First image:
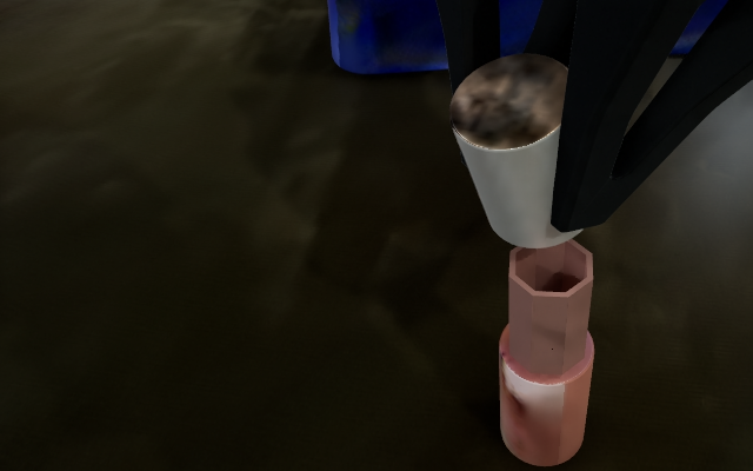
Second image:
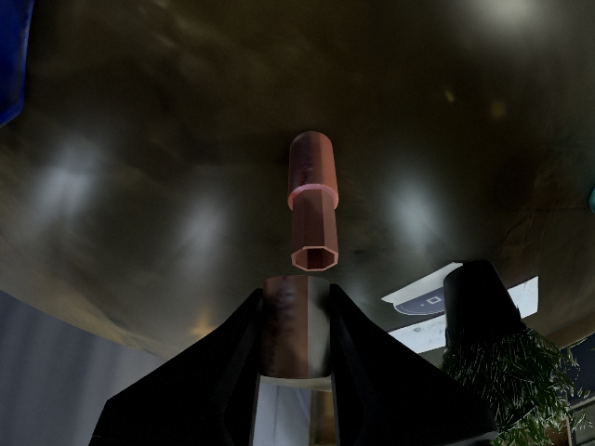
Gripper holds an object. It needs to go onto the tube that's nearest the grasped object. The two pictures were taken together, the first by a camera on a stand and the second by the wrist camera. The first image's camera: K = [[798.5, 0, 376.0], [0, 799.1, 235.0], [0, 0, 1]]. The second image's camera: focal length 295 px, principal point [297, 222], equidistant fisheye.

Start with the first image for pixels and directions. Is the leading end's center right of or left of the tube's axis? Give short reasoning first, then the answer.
Leading end at [541, 203], tube at [550, 264]
Gap along the axis ≈ 12.8 mm
Pushed straight on, it lands at [540, 240]
Its miss has a component of 11.9 px left
Scale that way ≈ 4.23 px/mm
Offset = 11.9 / 4.23 = 2.8 mm
So: left
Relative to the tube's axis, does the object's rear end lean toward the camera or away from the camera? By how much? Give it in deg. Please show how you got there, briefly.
If it were straight, the object would be seen about 46° from end-on
It's seen about 37° from end-on
Its rear end leans 46 - 37 = 9° toward the camera, so its leading end points away from the camera
So: toward, 9°
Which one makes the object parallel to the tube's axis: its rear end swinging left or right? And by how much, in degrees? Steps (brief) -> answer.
Leading end at [541, 203]
30 mm back along its center line: [516, 117]
If it were straight, that would be at [545, 99]
The difference has a component of 27.7 px left
At about 4.95 px/mm, that's 27.7 / 4.95 = 5.6 mm
Its rear end leans asin(5.6 / 30) = 11° that way, so its leading end points right
So: right, 11°
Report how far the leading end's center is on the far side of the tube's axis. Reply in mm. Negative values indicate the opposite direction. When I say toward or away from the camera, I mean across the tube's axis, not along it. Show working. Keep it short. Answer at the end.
The first image: leading end at [541, 203], tube at [550, 264]
The second image: leading end at [296, 282], tube at [315, 259]
Let g be the gap along the axis, d the offset away from the first image's camera, and s the offset to the right in the first image
s ≈ -2.8 mm
In the first image it looks 14.2 mm out along the axis: 0.66 g + 0.75 d + 0.01 s = 14.2
In the second image it looks 8.9 mm out along the axis: 0.85 g - 0.38 d - 0.36 s = 8.9
Solving: g = 12.7 mm, d = 7.8 mm
So: 7.8
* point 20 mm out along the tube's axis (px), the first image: [554, 204]
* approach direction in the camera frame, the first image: [0.12, 0.68, 0.72]
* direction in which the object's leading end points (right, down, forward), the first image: [0.33, 0.55, 0.77]
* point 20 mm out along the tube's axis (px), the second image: [316, 303]
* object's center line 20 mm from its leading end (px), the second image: [295, 334]
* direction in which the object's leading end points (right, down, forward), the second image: [0.01, -0.91, 0.41]
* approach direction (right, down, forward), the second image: [0.01, -0.78, 0.63]
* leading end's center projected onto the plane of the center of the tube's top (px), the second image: [296, 255]
